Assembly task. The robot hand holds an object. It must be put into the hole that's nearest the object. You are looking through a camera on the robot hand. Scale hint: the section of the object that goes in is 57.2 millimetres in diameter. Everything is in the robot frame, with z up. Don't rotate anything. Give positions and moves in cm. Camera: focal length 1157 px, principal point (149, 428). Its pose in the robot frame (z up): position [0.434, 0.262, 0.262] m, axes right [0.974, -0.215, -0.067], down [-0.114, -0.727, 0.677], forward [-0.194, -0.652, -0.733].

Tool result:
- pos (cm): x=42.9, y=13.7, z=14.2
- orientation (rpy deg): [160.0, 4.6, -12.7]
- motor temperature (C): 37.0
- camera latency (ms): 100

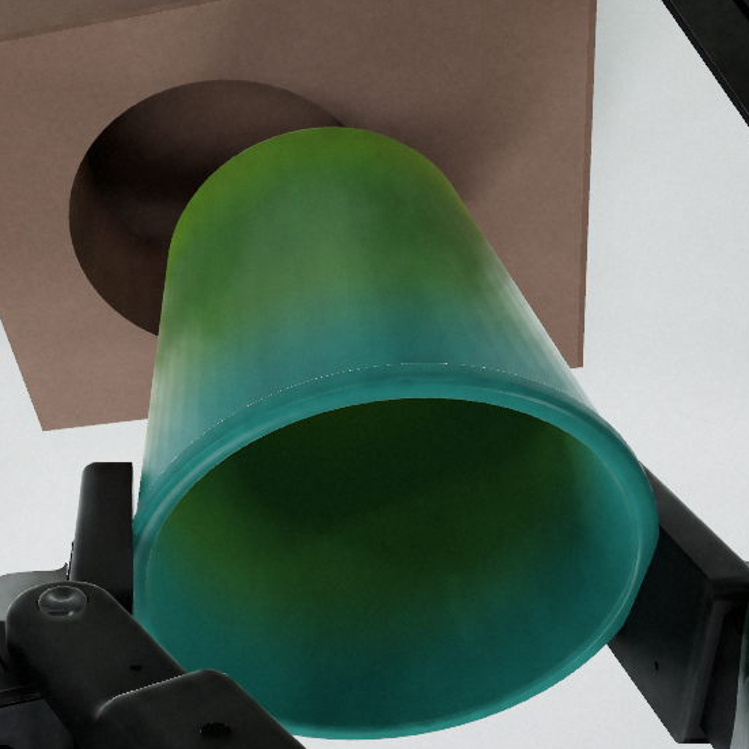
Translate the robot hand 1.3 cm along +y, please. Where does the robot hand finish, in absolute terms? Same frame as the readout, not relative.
x=42.9, y=15.0, z=14.2

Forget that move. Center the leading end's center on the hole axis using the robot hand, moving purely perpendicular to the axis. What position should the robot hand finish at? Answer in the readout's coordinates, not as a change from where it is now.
x=41.3, y=13.8, z=14.2
